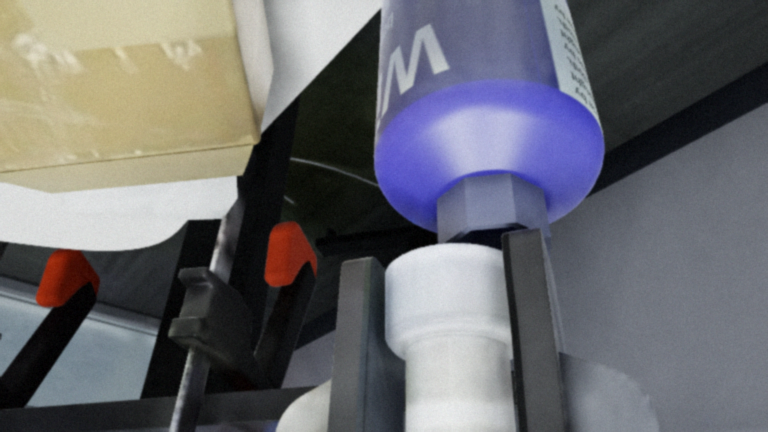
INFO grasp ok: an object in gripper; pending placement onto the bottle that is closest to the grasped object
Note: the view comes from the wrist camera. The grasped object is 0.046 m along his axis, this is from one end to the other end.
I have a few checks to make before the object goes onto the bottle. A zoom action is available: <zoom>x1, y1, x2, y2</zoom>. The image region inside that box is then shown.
<zoom>310, 62, 680, 432</zoom>
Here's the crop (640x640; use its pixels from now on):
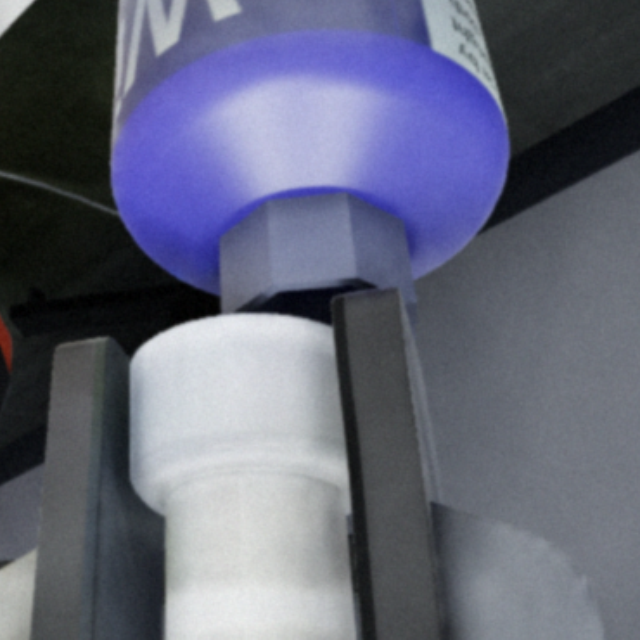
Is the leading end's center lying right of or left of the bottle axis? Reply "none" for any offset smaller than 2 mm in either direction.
left
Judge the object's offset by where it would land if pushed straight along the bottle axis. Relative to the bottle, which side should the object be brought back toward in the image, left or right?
Right
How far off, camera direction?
4.3 mm too far from the camera.
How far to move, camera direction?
4.3 mm toward the camera.
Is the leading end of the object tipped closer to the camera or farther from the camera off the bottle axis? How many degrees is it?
2.0 degrees closer
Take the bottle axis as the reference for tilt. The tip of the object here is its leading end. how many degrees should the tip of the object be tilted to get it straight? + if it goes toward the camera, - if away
-2.0°
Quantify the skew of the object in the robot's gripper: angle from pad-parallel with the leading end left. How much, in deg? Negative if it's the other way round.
-0.2
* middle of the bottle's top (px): (319,332)
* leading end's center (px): (249,371)
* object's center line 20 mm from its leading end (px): (255,535)
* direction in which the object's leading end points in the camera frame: [0.03, -0.84, 0.54]
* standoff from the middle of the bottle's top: 2.3 mm
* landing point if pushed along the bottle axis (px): (248,354)
